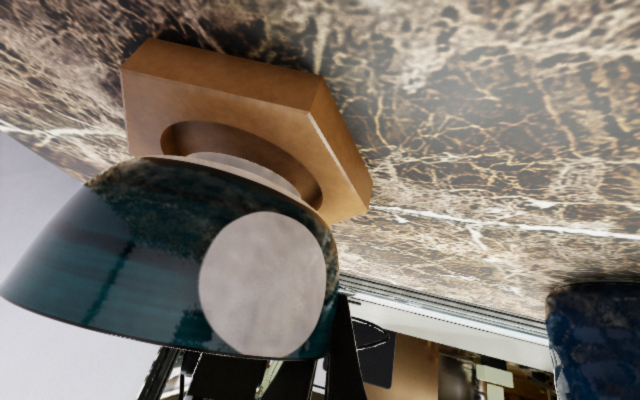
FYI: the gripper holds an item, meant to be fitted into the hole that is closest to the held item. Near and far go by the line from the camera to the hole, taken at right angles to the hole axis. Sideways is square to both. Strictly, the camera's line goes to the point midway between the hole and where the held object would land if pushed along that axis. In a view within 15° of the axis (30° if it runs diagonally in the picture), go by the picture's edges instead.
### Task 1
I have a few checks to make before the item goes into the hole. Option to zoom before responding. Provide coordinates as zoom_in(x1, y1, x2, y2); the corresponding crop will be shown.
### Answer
zoom_in(30, 0, 410, 380)
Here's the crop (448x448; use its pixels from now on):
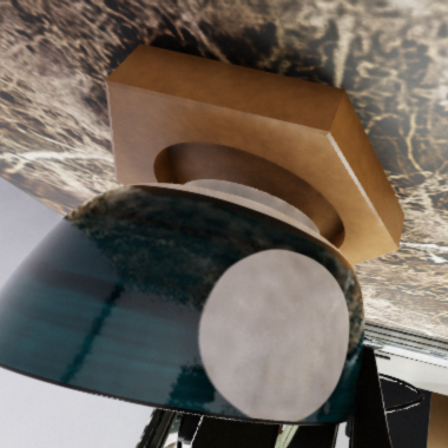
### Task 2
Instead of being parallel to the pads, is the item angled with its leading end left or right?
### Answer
right
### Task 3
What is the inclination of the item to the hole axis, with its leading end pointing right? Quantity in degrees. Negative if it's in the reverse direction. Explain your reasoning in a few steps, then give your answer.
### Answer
Leading end at (253, 218)
50 mm back along its center line: (208, 338)
If it were straight, that would be at (200, 336)
The difference has a component of 8.7 px right
At about 2.92 px/mm, that's 8.7 / 2.92 = 3.0 mm
Its tail end leans asin(3.0 / 50) = 3° that way, so its leading end points left
Answer: -3
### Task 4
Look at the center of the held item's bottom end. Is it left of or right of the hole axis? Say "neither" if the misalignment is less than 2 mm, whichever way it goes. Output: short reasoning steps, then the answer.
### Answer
Leading end at (253, 218), hole at (253, 214)
Gap along the axis ≈ 3.9 mm
Pushed straight in, it lands at (256, 210)
Its miss has a component of 1.9 px right
Scale that way ≈ 2.37 px/mm
Offset = 1.9 / 2.37 = 0.8 mm
Answer: neither
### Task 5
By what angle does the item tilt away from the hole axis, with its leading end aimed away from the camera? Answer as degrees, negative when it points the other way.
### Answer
-5
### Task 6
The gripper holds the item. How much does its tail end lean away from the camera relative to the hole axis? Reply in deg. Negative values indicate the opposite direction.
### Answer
+5
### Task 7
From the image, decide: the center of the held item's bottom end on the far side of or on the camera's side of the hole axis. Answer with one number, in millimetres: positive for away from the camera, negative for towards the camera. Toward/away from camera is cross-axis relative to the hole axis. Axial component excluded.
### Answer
-4.9
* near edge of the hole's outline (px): (275, 163)
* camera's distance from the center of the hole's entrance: 14.1 cm
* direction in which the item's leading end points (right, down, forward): [0.22, -0.90, 0.37]
